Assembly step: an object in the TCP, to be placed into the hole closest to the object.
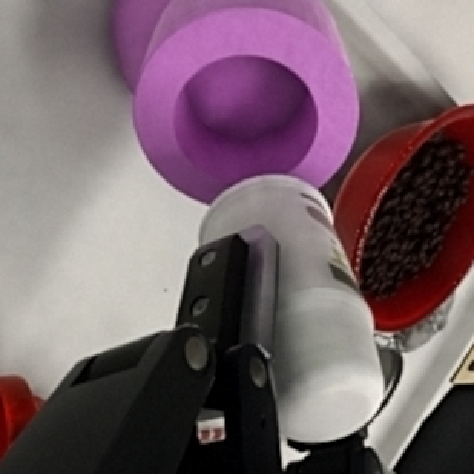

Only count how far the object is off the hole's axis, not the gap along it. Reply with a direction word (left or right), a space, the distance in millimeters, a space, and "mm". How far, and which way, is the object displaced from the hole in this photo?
right 6.2 mm
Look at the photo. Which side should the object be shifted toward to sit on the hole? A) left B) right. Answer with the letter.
A
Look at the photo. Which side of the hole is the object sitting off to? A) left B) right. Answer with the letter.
B
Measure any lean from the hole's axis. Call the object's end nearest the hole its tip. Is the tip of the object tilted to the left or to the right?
The tip is tilted to the left.
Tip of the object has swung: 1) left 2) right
1
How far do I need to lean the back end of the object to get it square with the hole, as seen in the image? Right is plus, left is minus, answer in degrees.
-11°
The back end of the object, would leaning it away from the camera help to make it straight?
Yes
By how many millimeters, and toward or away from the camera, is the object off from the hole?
29.5 mm away from the camera.
